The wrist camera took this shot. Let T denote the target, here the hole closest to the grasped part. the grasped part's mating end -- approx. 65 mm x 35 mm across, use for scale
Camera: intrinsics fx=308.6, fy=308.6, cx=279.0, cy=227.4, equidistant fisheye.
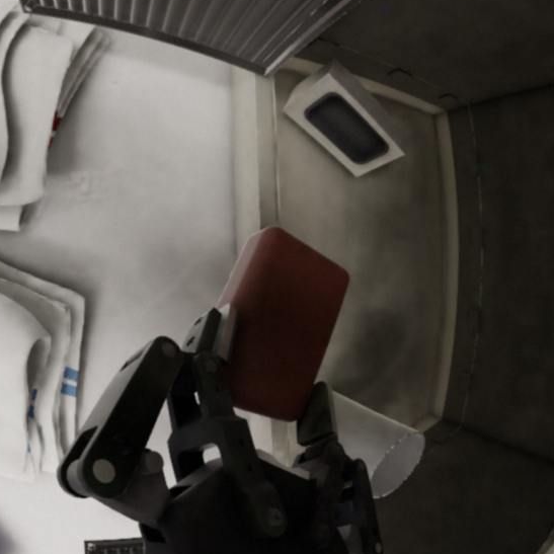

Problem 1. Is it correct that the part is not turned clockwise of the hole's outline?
Yes
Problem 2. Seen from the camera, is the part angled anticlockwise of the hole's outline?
Yes
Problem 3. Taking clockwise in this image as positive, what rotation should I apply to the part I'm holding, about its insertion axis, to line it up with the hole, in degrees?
+4°
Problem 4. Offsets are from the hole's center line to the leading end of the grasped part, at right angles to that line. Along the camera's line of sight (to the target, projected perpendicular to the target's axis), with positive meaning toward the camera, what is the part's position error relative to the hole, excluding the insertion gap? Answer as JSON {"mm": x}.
{"mm": -5.9}
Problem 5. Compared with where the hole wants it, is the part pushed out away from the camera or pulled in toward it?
Pushed out
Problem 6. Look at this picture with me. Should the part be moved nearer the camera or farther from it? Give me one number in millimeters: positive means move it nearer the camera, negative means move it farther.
+5.9 mm
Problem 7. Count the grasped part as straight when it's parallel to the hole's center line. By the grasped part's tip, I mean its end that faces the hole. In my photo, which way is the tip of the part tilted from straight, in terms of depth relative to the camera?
Toward the camera
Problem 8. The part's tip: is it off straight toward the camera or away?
Toward, by 5°.
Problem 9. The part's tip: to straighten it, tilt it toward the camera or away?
Away, by 5°.
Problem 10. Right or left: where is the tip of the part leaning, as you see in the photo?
right
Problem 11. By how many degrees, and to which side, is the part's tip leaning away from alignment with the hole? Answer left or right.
2 degrees, right
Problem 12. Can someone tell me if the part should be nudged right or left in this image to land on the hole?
It should be nudged right.
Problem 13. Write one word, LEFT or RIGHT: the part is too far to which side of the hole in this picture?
LEFT
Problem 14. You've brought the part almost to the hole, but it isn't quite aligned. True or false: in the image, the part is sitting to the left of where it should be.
True
